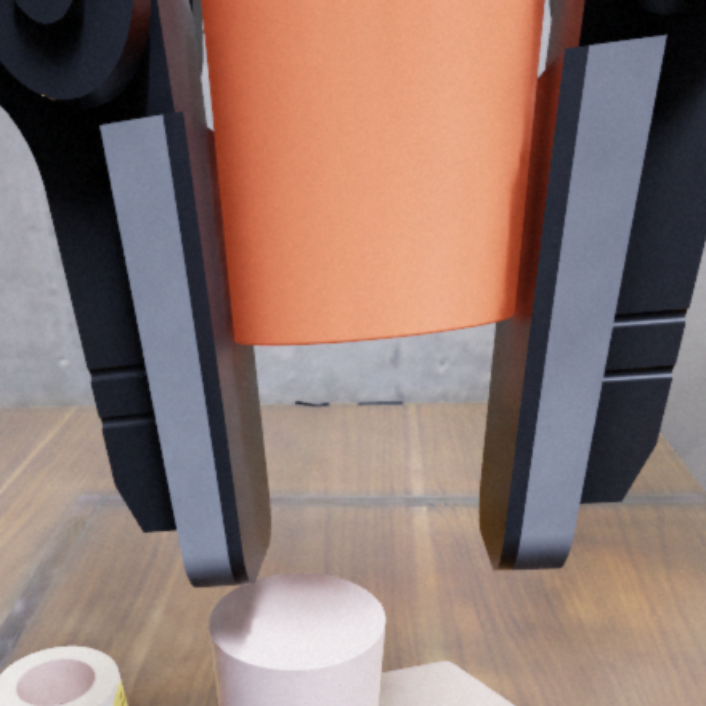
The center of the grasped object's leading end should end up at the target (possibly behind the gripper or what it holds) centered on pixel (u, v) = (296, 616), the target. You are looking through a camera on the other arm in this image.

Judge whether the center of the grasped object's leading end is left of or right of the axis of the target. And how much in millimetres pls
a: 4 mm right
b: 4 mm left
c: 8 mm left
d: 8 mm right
d
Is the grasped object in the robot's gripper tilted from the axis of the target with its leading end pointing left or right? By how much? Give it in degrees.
right, 3.3°
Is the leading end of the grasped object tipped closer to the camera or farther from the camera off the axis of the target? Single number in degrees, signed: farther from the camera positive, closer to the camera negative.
-8.7
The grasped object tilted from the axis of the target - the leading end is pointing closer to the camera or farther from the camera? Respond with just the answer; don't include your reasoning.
closer
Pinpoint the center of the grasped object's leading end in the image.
(370, 327)
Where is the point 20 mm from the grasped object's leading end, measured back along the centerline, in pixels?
(370, 22)
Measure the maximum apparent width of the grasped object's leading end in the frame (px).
280 px
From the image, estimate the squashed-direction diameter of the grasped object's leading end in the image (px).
23 px
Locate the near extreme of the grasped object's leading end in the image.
(376, 340)
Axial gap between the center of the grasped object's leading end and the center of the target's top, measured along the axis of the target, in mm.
32 mm
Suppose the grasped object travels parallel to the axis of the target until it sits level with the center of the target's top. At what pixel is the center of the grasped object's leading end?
(355, 618)
